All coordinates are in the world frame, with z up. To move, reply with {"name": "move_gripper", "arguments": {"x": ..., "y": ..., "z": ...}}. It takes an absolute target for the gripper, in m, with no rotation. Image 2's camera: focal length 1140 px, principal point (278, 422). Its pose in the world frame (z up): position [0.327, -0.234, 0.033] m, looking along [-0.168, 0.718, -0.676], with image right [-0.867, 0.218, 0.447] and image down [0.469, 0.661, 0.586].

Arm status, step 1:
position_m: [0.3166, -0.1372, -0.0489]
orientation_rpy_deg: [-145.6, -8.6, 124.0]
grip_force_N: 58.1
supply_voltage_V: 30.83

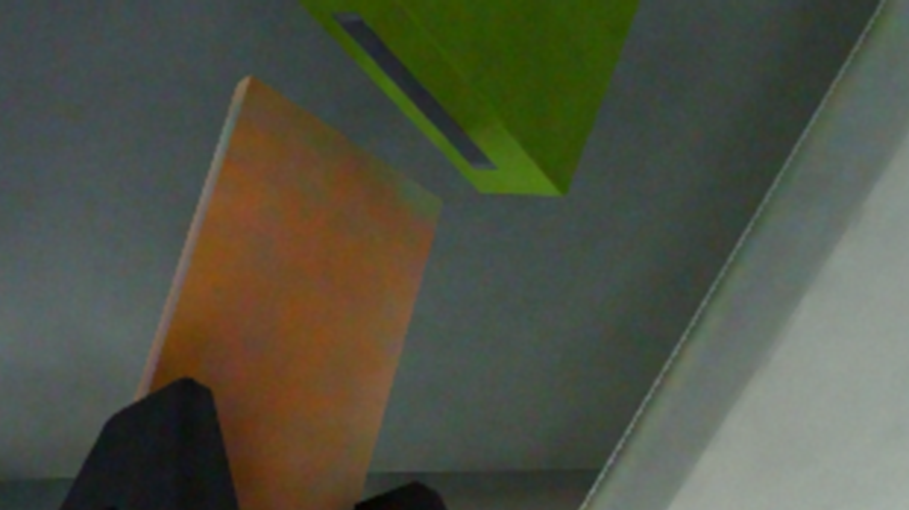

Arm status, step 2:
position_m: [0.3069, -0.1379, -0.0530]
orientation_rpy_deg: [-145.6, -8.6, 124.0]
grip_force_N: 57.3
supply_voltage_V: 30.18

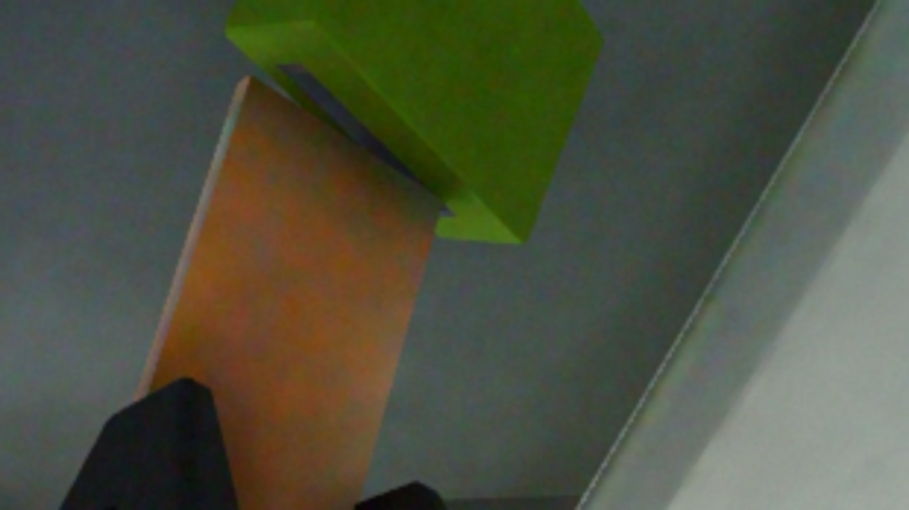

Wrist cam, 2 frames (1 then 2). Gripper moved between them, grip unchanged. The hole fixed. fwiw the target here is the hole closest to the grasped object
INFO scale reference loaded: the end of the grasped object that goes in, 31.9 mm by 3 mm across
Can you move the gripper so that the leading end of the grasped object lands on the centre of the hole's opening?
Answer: {"name": "move_gripper", "arguments": {"x": 0.3041, "y": -0.1367, "z": -0.0511}}

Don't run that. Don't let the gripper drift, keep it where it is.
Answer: {"name": "move_gripper", "arguments": {"x": 0.3069, "y": -0.1379, "z": -0.0530}}

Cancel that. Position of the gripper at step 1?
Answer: [0.3166, -0.1372, -0.0489]

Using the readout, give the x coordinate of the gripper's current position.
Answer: 0.3069 m
